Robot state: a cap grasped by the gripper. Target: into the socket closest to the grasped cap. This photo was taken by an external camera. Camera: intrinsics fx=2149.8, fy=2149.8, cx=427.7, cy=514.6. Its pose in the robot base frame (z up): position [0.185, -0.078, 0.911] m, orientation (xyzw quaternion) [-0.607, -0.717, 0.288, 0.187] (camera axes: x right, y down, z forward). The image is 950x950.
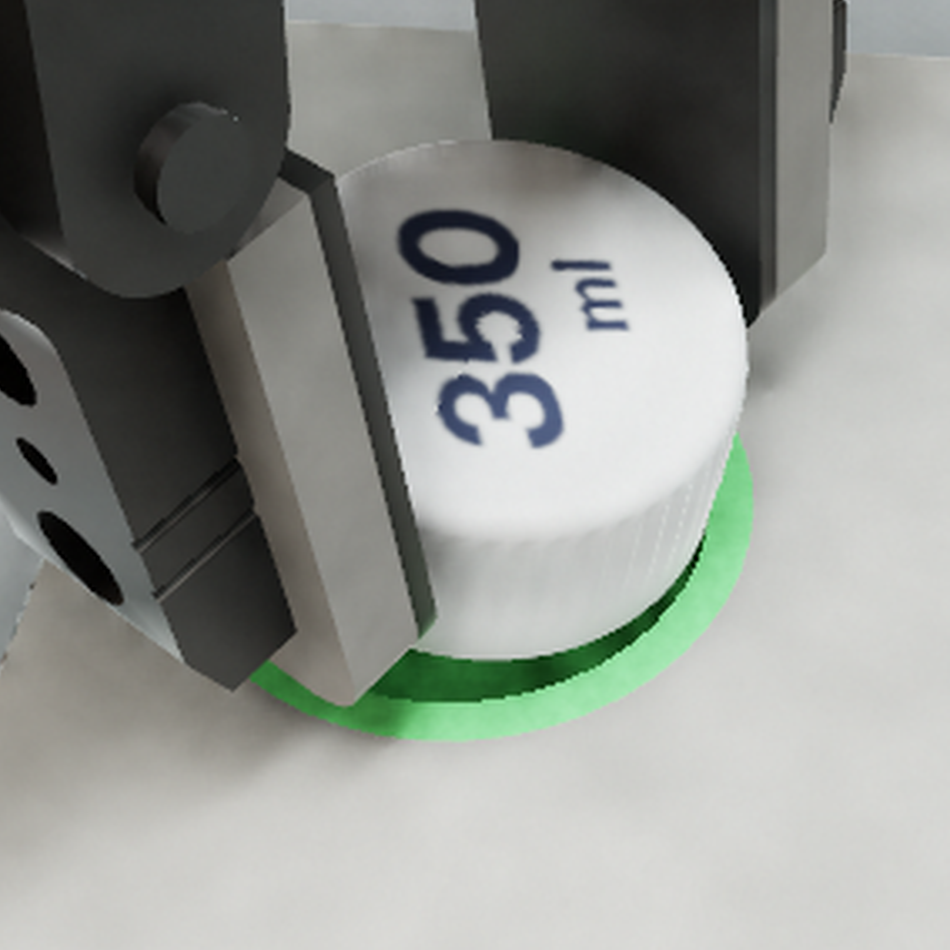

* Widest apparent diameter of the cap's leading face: 465 px
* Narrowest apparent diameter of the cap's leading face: 382 px
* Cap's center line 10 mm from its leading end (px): (493, 363)
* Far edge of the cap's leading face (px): (465, 276)
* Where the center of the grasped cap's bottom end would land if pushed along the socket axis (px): (485, 509)
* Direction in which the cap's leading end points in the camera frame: [-0.06, 0.54, 0.84]
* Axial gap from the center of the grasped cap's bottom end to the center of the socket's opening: 5.0 mm
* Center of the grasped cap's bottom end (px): (480, 458)

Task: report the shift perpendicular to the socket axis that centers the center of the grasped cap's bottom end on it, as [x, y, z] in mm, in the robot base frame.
[-0.7, -1.8, 0.0]

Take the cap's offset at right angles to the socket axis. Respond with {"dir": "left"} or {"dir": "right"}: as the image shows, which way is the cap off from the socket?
{"dir": "right"}

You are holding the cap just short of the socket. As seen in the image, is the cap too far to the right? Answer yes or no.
Yes

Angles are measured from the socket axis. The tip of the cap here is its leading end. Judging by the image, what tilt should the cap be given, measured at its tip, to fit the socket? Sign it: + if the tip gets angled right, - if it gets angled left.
7°

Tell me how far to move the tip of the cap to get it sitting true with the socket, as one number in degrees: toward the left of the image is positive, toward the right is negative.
-7°
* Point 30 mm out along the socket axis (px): (422, 146)
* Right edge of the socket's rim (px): (707, 473)

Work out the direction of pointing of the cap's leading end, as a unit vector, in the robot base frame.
[-0.09, -0.16, -0.98]

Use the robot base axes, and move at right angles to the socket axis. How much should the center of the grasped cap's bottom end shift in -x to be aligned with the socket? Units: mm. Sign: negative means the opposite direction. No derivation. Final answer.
0.7
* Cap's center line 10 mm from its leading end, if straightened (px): (470, 348)
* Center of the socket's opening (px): (460, 498)

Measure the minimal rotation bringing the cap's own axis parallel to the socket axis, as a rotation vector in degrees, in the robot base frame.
[9, -5, 0]

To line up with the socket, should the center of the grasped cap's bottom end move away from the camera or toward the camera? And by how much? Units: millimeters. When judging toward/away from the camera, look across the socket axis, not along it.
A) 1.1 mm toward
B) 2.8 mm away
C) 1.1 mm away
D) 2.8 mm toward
C

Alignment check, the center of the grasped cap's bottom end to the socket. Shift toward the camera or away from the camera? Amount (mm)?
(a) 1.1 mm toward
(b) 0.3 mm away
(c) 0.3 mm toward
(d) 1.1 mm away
d

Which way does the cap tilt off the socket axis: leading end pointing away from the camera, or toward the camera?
Away

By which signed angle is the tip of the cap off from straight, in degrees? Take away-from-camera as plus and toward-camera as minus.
+8°
